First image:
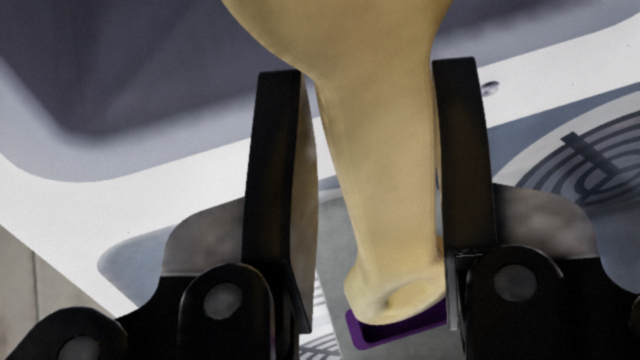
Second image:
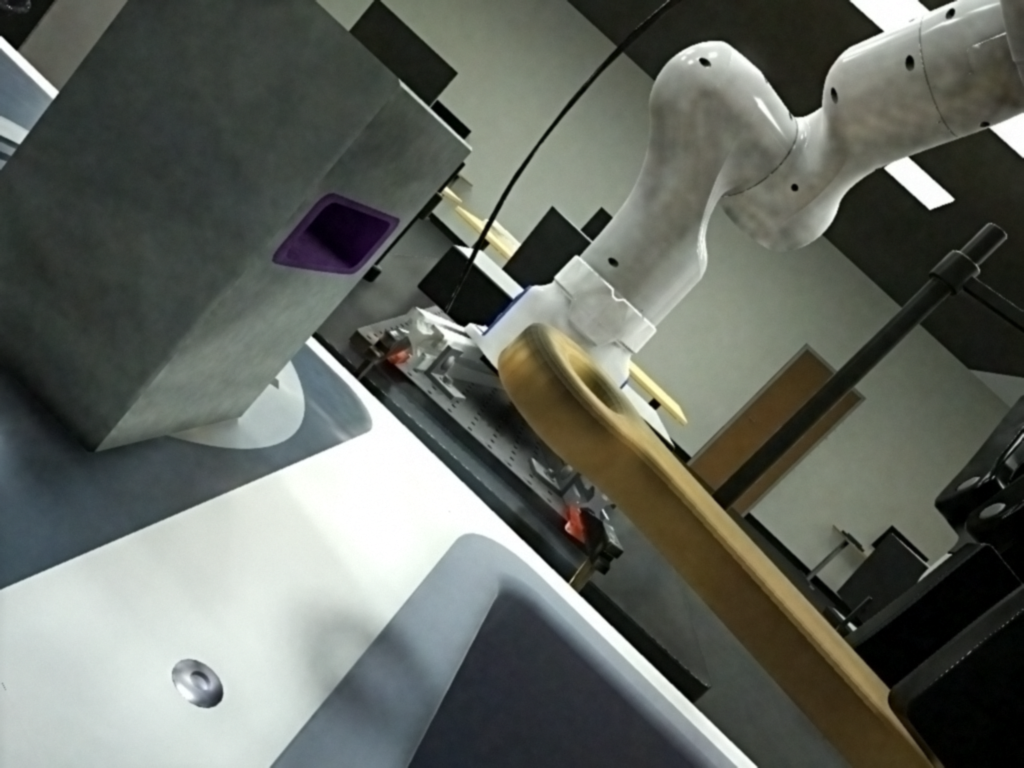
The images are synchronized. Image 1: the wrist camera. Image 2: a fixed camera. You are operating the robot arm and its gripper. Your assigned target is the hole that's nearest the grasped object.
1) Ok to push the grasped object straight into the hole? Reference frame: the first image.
No. Tilt the grasped object's rear end 5 deg toward the viewer, pivoting on its leading end. Twist it 6 deg clockwise, as seen from its rear end. Move the grasped object 8.4 mm away from the viewer. Then slide it straight in.
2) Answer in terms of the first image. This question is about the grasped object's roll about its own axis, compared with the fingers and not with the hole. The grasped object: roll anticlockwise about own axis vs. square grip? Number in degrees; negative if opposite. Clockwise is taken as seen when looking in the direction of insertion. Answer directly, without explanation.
21
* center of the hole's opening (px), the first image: [407, 312]
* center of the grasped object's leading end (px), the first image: [405, 303]
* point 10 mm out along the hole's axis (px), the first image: [406, 301]
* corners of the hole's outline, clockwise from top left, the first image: [354, 310], [448, 280], [462, 314], [365, 345]
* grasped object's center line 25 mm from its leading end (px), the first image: [399, 260]
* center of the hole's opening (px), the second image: [342, 239]
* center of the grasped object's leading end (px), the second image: [516, 336]
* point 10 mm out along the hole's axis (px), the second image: [384, 279]
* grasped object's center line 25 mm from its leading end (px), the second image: [615, 450]
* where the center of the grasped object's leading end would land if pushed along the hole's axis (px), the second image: [377, 204]
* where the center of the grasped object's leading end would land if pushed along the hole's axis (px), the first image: [409, 338]
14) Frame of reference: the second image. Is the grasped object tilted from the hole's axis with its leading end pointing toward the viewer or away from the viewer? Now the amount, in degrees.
0 deg
